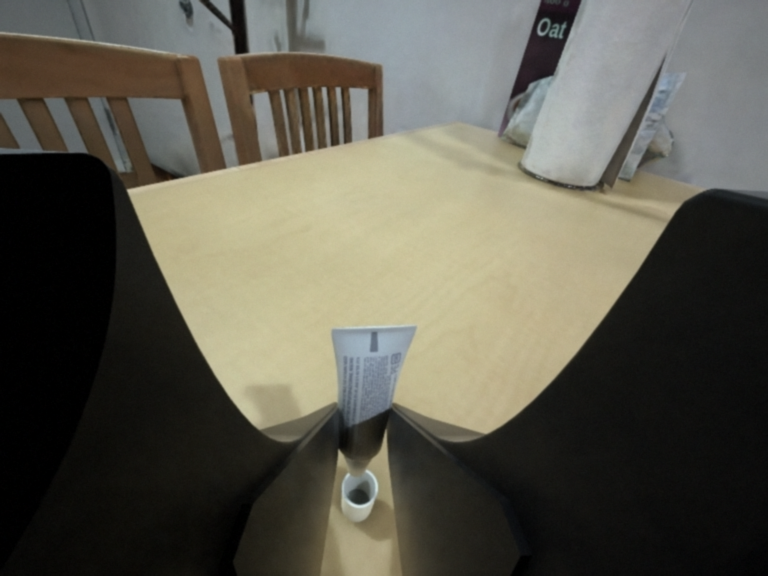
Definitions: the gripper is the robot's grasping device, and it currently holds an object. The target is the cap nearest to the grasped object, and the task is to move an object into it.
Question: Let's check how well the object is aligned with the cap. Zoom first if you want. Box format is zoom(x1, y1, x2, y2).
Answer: zoom(280, 370, 440, 530)
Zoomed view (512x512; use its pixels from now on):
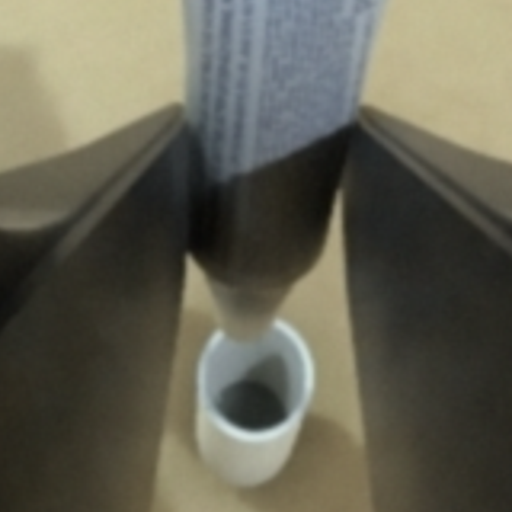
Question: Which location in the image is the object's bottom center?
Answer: (244, 318)
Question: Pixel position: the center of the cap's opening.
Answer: (256, 374)
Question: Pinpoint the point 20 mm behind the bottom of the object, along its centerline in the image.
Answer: (260, 200)
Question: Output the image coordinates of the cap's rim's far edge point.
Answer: (265, 323)
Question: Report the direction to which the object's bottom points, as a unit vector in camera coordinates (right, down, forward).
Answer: [-0.12, 0.88, 0.46]
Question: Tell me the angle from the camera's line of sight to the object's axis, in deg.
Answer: 33.7
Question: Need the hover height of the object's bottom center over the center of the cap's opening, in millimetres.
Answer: 21
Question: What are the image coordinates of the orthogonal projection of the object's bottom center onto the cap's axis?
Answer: (271, 302)
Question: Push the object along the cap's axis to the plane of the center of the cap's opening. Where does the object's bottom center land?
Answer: (231, 390)
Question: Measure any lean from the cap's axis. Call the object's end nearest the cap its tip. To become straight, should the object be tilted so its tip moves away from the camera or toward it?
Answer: It should be tilted so its tip moves away from the camera.
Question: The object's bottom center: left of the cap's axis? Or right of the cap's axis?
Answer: left
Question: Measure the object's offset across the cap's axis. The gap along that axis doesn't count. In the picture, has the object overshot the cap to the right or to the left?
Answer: It has overshot to the left.
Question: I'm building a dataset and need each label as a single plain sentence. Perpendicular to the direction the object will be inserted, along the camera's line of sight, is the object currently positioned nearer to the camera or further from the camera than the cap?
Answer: It is positioned nearer to the camera.
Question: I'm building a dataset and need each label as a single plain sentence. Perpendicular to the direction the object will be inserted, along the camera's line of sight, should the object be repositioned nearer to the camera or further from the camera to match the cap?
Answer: It should be repositioned further from the camera.
